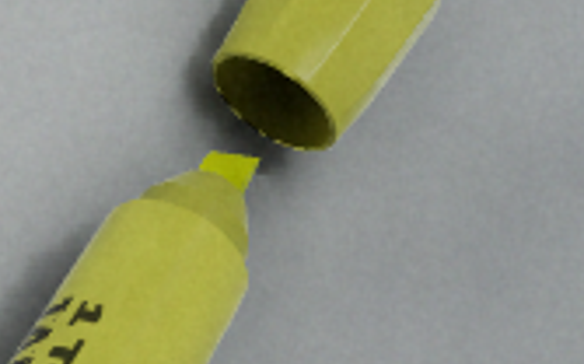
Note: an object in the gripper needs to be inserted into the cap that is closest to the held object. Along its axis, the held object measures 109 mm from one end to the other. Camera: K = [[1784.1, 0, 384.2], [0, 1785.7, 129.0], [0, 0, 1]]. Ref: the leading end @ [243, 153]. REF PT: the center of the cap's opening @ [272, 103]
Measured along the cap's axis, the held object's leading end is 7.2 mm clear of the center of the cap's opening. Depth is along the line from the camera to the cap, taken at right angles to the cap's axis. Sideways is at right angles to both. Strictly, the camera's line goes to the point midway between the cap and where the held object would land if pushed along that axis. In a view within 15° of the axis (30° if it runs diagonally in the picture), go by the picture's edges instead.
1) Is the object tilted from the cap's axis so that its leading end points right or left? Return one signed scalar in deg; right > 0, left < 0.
-4
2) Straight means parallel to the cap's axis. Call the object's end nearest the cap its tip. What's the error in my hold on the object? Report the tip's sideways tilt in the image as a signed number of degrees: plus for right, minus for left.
-4°
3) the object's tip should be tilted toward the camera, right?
yes
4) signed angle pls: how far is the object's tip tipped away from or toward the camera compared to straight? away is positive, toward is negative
+14°
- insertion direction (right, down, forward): [0.49, -0.73, 0.48]
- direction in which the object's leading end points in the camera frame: [0.34, -0.65, 0.67]
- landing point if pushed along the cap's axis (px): [277, 104]
